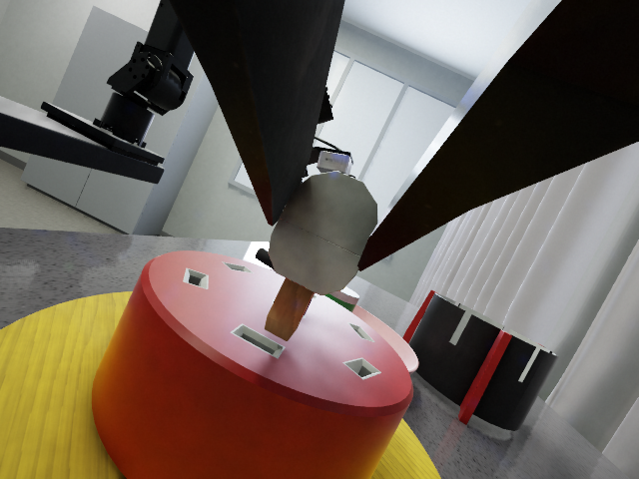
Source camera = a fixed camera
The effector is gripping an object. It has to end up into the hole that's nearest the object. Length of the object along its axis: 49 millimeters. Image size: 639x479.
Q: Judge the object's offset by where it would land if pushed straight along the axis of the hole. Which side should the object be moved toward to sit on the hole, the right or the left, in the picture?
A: left
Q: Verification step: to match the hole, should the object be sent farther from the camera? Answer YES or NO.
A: NO
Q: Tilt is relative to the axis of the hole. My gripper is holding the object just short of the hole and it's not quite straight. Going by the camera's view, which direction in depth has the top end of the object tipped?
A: Away from the camera
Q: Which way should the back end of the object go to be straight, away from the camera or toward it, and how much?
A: Toward the camera, 6 degrees.
